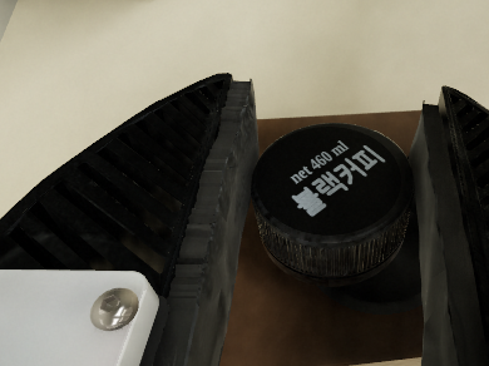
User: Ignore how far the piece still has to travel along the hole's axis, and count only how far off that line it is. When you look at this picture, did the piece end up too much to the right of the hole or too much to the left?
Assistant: left

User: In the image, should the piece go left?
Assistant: No

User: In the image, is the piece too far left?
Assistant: Yes

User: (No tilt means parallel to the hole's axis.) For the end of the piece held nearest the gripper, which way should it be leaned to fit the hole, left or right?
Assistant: right

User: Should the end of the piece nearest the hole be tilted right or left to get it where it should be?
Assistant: left

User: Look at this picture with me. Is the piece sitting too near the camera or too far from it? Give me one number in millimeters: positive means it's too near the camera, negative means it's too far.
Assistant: +3 mm

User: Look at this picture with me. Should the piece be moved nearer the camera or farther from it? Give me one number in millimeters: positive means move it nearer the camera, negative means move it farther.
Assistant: -3 mm

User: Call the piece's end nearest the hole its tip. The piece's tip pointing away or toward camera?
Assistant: toward

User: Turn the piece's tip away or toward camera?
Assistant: away
